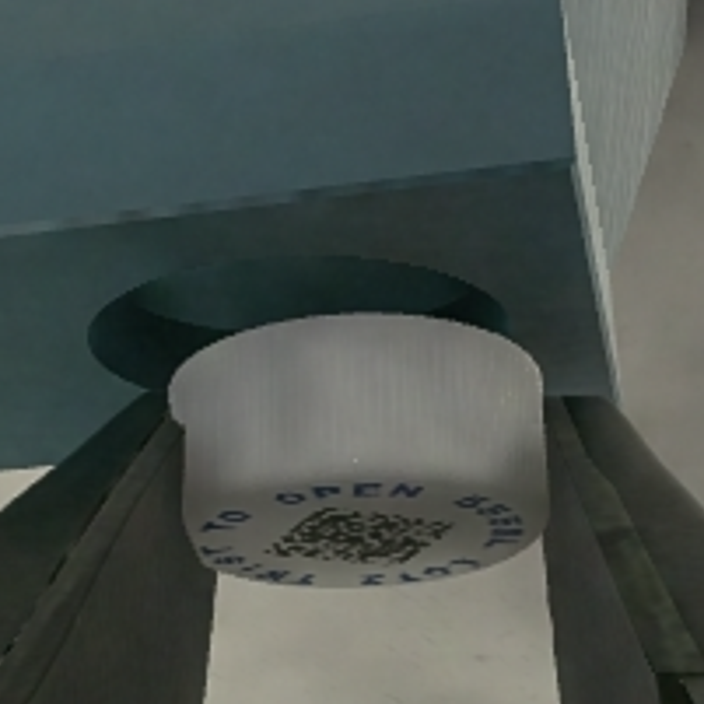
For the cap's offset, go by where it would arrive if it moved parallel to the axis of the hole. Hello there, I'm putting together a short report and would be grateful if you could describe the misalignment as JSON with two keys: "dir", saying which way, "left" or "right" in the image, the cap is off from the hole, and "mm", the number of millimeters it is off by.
{"dir": "right", "mm": 4.4}

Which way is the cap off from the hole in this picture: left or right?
right

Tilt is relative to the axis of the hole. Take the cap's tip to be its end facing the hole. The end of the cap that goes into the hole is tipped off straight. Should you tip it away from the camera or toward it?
toward

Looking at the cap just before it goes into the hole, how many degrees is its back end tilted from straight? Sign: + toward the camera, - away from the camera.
+3°

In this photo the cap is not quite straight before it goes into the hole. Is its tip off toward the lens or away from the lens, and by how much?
Away from the lens, 3°
